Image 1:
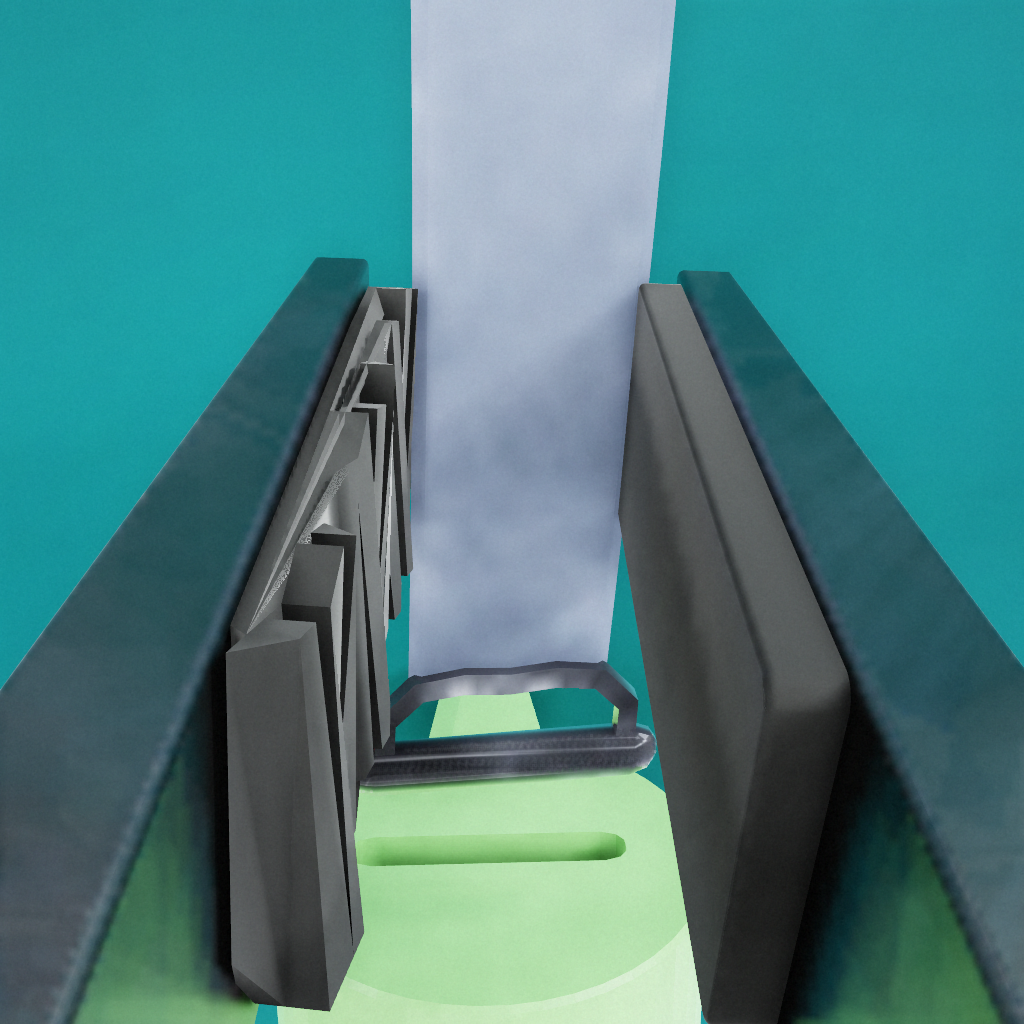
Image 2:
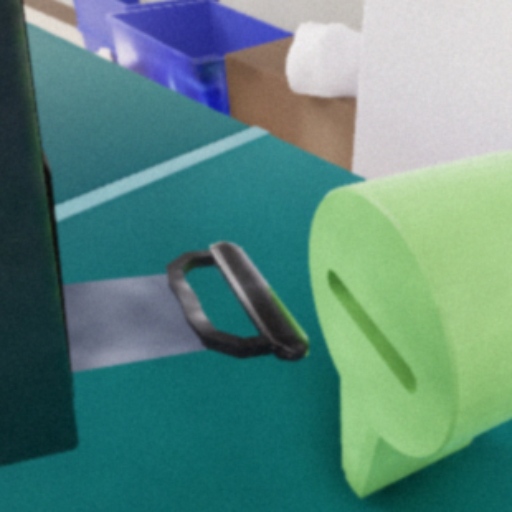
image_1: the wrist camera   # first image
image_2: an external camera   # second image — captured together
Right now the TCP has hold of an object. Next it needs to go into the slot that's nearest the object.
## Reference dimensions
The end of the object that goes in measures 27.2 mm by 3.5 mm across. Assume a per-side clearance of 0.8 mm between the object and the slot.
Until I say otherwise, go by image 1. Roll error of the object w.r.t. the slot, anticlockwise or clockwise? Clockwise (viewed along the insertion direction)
anticlockwise
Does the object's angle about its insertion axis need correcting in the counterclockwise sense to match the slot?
No.
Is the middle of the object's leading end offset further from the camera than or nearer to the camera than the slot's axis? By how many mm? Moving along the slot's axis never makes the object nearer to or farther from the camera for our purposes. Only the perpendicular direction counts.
nearer, 12.2 mm
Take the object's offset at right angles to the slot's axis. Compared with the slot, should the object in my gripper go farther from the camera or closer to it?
It should go farther from the camera.
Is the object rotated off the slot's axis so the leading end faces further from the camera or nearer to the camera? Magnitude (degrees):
further, 10°
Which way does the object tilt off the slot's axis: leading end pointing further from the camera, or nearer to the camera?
further
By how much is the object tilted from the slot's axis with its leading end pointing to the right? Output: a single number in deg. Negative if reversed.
0
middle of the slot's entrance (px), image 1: [488, 848]
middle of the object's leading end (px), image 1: [503, 779]
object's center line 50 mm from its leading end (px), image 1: [495, 213]
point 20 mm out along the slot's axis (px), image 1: [485, 675]
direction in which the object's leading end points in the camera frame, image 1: [0.01, 0.88, 0.47]
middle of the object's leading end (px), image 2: [270, 292]
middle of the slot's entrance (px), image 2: [367, 326]
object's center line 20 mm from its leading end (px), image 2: [114, 318]
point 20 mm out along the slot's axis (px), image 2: [251, 366]
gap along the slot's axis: 15.9 mm
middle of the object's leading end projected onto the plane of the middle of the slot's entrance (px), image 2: [369, 262]
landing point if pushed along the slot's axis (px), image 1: [504, 926]
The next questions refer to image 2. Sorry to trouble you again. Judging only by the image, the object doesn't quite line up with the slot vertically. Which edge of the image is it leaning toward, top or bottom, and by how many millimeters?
Top, 9.3 mm
